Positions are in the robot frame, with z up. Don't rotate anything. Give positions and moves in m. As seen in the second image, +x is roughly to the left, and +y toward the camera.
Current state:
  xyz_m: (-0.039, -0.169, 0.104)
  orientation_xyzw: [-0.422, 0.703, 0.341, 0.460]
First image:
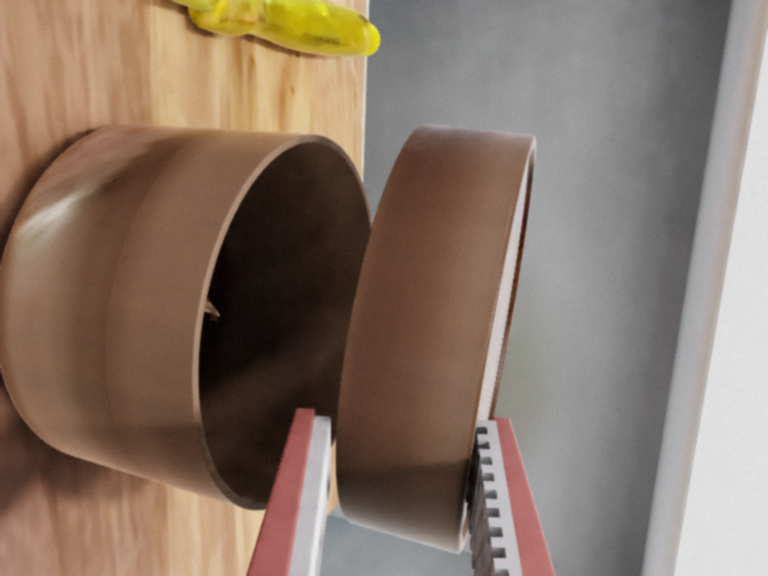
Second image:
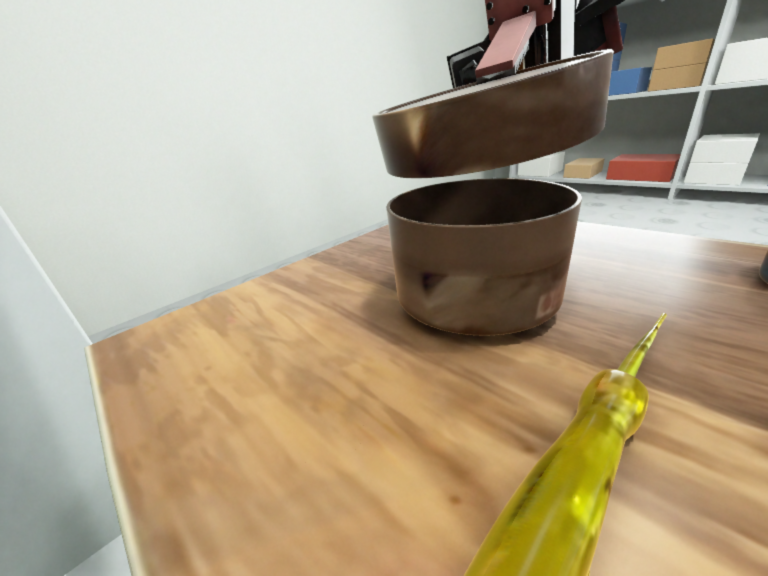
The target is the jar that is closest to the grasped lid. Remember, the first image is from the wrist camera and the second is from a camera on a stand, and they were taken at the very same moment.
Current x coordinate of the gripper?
-0.039
